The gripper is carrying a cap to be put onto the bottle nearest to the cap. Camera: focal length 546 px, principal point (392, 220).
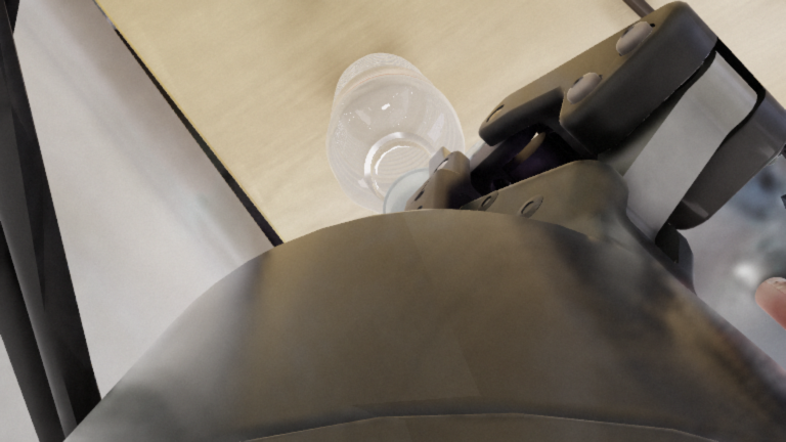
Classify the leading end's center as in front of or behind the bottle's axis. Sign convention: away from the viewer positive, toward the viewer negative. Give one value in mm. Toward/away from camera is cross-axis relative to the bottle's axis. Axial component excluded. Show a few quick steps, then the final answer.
Leading end at (425, 207), bottle at (403, 172)
Gap along the axis ≈ 34.9 mm
Pushed straight on, it lands at (414, 176)
Its miss has a component of 7.9 px away from the viewer
Scale that way ≈ 2.41 px/mm
Offset = 7.9 / 2.41 = 3.3 mm
Answer: 3.3
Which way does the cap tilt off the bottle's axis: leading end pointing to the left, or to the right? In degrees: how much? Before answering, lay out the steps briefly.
Leading end at (425, 207)
10 mm back along its center line: (429, 219)
If it were straight, that would be at (428, 217)
The difference has a component of 0.0 px to the left
At about 3.12 px/mm, that's 0.0 / 3.12 = 0.0 mm
Its back end leans asin(0.0 / 10) = 0° that way
Answer: 0 degrees
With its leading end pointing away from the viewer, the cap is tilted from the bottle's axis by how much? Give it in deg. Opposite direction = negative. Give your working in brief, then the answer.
Leading end at (425, 207)
10 mm back along its center line: (429, 219)
If it were straight, that would be at (428, 217)
The difference has a component of 1.7 px away from the viewer
At about 2.87 px/mm, that's 1.7 / 2.87 = 0.6 mm
Its back end leans asin(0.6 / 10) = 3° that way, so its leading end points toward the viewer
Answer: -3
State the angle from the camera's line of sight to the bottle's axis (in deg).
17
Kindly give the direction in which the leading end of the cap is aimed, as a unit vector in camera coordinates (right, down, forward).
[-0.09, -0.42, 0.90]
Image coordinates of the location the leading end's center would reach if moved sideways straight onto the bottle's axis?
(412, 201)
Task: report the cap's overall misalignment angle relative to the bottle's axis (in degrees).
3
